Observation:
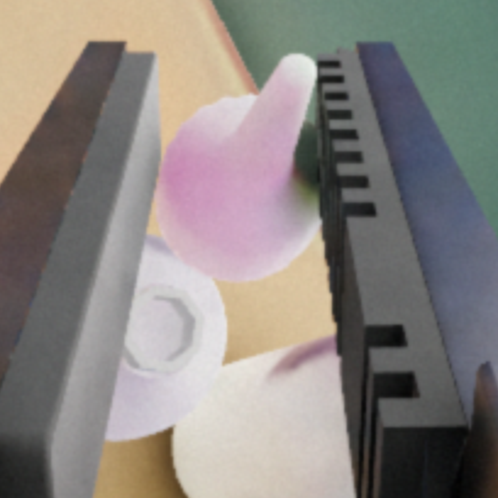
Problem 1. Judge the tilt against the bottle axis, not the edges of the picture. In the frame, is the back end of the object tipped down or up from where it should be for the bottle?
up

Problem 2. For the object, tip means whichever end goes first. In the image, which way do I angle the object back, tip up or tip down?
Tip up

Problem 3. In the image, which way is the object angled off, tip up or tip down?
Tip down

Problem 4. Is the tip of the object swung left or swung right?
It's swung right.

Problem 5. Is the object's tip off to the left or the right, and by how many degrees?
The right, 12°

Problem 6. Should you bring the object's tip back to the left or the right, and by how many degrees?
The left, 12°

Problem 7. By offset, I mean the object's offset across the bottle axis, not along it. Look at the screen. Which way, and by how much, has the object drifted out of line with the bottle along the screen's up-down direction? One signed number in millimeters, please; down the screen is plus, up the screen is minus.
-10 mm

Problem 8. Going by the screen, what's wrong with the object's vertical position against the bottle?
It's high

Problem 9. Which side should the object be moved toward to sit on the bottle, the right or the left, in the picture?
right

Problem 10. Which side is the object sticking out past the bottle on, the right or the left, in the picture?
left
